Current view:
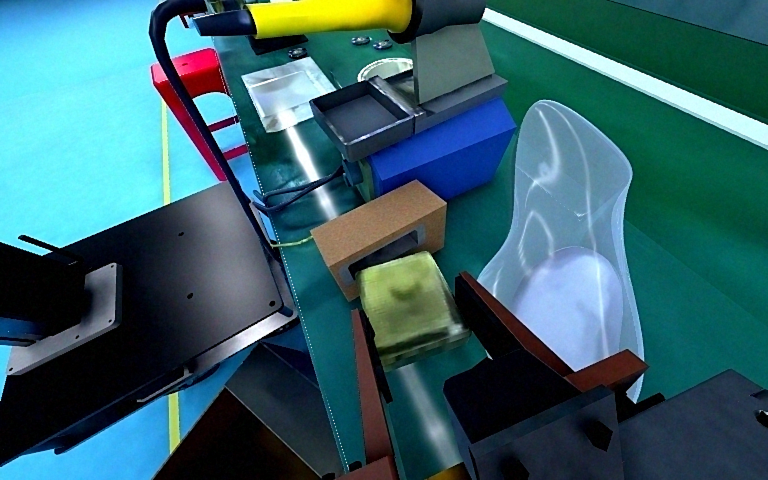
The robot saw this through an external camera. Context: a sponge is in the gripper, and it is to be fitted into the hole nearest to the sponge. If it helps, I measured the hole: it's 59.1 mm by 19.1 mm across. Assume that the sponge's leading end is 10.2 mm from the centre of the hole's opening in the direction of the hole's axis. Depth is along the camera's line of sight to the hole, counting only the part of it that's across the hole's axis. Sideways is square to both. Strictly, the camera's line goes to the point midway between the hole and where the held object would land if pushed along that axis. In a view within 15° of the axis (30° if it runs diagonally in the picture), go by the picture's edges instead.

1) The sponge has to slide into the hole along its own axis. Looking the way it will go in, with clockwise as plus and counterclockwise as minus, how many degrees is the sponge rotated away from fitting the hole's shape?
+3°

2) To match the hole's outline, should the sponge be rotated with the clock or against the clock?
against

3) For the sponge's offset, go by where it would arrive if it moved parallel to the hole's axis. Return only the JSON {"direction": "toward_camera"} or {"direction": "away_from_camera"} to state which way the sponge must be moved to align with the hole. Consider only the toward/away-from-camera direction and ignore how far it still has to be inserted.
{"direction": "toward_camera"}

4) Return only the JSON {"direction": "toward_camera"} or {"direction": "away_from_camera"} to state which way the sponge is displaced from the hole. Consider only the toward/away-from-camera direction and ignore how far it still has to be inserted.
{"direction": "away_from_camera"}

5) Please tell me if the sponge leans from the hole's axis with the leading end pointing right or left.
right

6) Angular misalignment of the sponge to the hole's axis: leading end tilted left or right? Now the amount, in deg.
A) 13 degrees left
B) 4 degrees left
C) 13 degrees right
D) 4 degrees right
C
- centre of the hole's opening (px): (385, 254)
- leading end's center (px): (392, 265)
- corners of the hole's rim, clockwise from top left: (347, 266), (417, 228), (418, 244), (353, 280)
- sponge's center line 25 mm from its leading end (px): (403, 294)
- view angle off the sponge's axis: 55 degrees
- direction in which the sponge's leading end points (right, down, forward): [-0.28, -0.69, 0.67]
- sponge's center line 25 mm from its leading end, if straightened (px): (411, 291)
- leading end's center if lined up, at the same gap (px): (392, 263)
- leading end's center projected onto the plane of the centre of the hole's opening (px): (385, 256)
